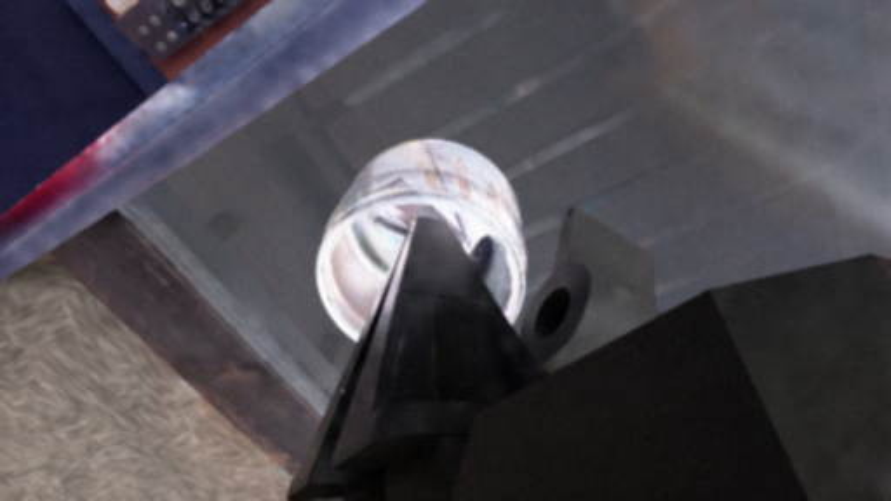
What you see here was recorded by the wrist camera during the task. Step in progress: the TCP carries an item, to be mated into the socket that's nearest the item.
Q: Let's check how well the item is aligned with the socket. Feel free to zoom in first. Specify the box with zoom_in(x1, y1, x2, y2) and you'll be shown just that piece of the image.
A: zoom_in(380, 121, 760, 501)
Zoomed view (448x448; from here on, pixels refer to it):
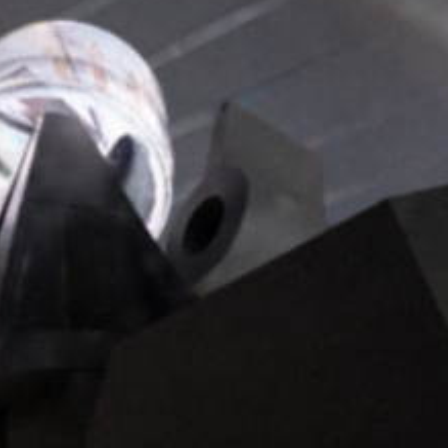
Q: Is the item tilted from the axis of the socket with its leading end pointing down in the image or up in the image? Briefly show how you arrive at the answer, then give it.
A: Leading end at [131, 172]
30 mm back along its center line: [30, 129]
If it were straight, that would be at [33, 117]
The difference has a component of 11.7 px down in the image
At about 3.92 px/mm, that's 11.7 / 3.92 = 3.0 mm
Its tail end leans asin(3.0 / 30) = 6° that way, so its leading end points up in the image
Final answer: up
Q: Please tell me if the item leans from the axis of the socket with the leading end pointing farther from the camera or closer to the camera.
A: farther
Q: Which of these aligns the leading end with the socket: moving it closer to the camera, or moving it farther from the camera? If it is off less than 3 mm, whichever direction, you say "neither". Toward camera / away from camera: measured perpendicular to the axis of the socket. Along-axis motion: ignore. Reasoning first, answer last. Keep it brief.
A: Leading end at [131, 172], socket at [202, 225]
Gap along the axis ≈ 30.2 mm
Pushed straight in, it lands at [220, 222]
Its miss has a component of 14.6 px closer to the camera
Scale that way ≈ 1.67 px/mm
Offset = 14.6 / 1.67 = 8.7 mm
Final answer: farther
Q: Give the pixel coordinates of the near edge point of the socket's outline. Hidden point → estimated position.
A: [216, 233]
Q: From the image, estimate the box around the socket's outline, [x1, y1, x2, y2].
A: [182, 195, 224, 255]
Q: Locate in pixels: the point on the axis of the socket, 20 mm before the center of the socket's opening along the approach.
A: [146, 194]
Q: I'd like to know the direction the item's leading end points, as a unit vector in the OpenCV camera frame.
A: [0.88, 0.37, 0.29]
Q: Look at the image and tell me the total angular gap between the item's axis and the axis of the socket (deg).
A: 7
